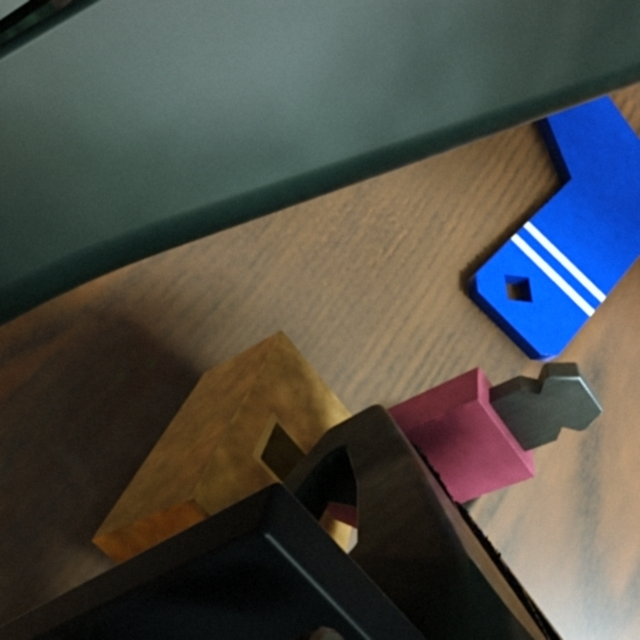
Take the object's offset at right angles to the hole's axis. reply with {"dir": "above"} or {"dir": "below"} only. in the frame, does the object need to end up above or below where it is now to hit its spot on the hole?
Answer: {"dir": "above"}
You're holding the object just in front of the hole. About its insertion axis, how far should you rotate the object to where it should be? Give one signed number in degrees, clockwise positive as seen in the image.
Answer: -2.6°
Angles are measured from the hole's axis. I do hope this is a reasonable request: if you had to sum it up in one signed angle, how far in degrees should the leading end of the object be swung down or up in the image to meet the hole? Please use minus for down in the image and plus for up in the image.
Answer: +1.9°
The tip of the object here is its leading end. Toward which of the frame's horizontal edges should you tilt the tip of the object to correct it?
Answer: Toward the top edge
